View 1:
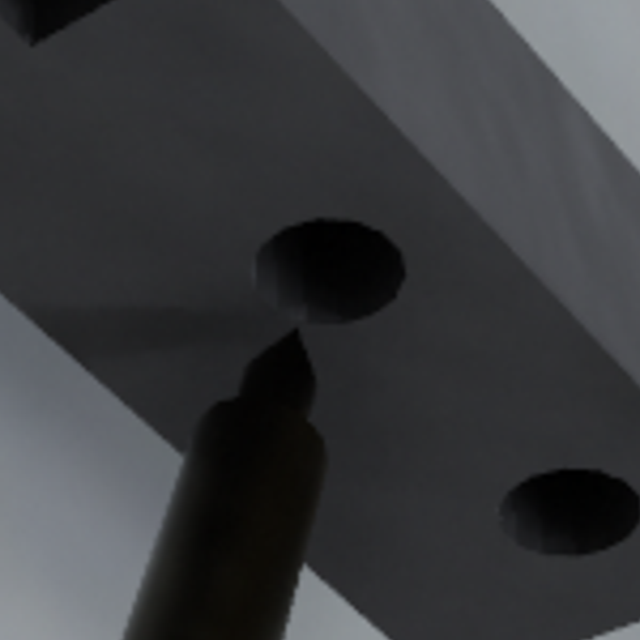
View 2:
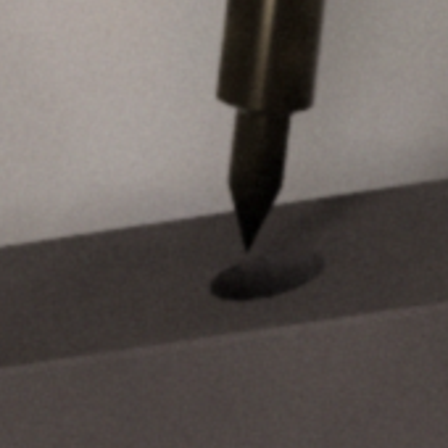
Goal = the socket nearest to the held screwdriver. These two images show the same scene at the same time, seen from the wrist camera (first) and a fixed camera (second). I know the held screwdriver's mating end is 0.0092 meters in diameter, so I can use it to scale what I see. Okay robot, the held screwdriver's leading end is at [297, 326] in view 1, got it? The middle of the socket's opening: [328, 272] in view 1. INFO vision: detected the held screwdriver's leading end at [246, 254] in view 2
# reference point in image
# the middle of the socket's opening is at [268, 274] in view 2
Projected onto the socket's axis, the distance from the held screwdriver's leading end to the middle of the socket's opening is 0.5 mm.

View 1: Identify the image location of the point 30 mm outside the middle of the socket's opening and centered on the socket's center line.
[343, 632]
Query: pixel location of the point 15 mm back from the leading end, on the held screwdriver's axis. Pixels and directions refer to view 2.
[264, 99]
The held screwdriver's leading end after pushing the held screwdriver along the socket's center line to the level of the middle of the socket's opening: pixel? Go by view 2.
[247, 259]
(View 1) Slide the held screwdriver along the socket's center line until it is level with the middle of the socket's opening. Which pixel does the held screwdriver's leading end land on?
[297, 321]
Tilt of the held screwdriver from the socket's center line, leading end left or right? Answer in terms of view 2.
left
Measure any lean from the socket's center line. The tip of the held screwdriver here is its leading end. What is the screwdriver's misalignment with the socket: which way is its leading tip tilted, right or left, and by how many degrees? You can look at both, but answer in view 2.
Left, 16.6 degrees
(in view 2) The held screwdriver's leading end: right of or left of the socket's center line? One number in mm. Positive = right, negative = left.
-2
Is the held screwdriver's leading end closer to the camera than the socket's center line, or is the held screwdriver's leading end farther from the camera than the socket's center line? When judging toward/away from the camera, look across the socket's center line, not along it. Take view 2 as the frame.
farther
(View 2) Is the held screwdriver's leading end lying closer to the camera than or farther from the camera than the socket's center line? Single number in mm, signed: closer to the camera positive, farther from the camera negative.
-5
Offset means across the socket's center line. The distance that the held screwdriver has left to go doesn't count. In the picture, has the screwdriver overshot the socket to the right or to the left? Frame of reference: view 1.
It has overshot to the left.
